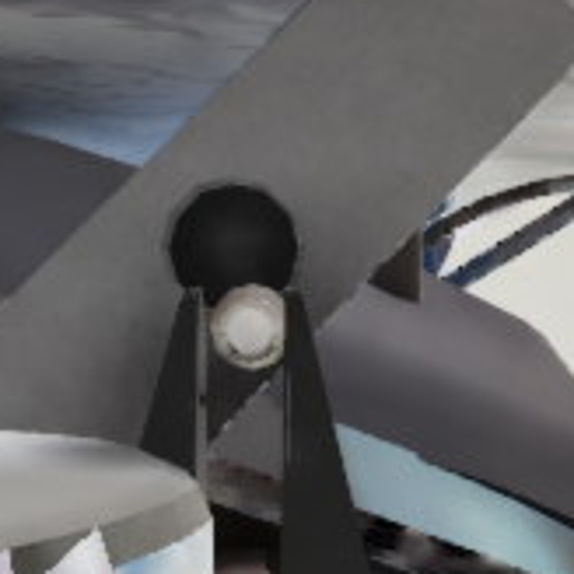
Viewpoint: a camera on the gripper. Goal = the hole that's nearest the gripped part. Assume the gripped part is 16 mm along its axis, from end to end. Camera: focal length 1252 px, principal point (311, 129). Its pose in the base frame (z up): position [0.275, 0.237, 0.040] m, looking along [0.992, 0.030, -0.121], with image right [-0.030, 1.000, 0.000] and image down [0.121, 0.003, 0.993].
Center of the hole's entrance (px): (231, 246)
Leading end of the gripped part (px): (253, 325)
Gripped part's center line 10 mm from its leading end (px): (251, 328)
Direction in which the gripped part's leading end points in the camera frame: [-0.03, 0.13, 0.99]
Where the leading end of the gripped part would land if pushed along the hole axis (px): (253, 324)
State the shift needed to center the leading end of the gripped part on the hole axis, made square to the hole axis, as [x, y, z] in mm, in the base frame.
[0.0, -2.1, -7.3]
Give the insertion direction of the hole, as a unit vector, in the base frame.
[1.00, 0.00, 0.00]
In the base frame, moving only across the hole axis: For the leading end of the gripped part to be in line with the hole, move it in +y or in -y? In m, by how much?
-y, 0.0021 m
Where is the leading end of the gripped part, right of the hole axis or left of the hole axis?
Right
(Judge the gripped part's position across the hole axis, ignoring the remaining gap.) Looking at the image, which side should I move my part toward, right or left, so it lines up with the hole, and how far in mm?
Left, 2.1 mm
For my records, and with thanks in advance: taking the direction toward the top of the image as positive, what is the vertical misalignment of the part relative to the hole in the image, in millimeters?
-7.3 mm
